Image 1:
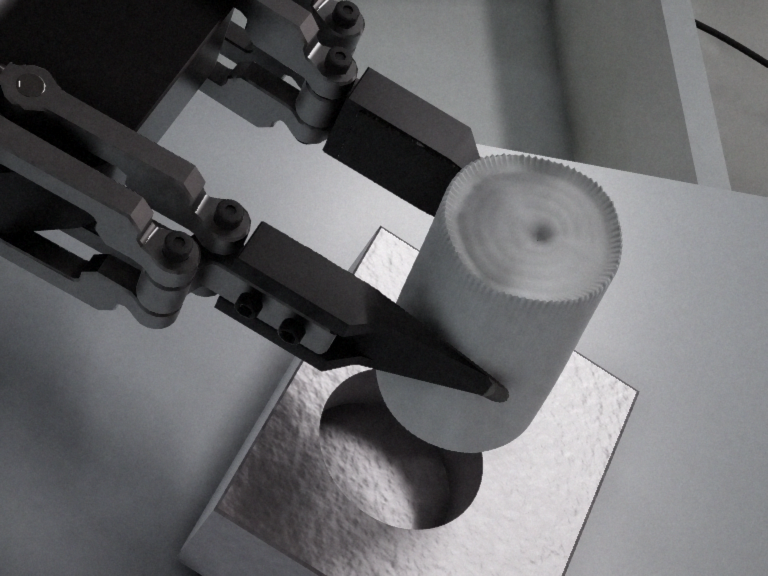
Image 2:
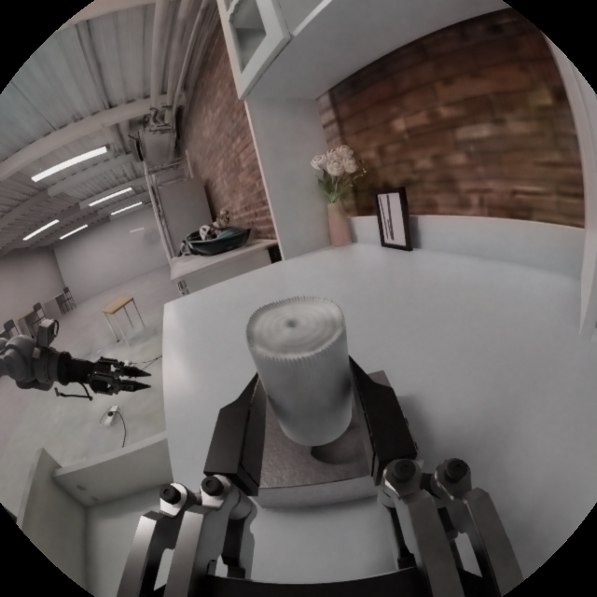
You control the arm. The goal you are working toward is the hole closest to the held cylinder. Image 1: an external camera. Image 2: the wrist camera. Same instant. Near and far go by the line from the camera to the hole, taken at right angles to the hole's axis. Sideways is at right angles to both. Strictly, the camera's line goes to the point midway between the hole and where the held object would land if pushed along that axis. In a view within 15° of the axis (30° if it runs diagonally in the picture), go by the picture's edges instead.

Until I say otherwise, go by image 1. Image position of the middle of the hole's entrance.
[402, 446]

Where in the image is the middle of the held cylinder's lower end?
[456, 381]

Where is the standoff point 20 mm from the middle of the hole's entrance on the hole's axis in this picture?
[436, 410]

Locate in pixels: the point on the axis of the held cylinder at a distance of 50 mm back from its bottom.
[516, 260]

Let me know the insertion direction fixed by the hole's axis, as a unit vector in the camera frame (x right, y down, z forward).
[-0.37, 0.48, 0.79]

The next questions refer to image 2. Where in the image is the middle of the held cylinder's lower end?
[315, 415]

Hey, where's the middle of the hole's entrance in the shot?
[339, 433]

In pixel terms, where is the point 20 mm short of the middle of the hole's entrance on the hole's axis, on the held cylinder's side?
[335, 411]

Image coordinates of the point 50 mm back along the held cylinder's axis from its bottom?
[299, 347]

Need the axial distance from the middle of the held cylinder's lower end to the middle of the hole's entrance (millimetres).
18.7 mm

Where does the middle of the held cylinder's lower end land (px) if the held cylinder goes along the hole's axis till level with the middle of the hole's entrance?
[321, 435]

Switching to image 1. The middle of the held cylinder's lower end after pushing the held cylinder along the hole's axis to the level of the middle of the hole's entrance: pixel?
[423, 416]

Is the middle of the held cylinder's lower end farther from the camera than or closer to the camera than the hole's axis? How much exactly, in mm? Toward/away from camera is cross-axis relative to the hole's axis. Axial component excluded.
Farther, 10.4 mm

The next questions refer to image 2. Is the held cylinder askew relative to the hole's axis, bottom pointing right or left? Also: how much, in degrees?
Left, 1 degree
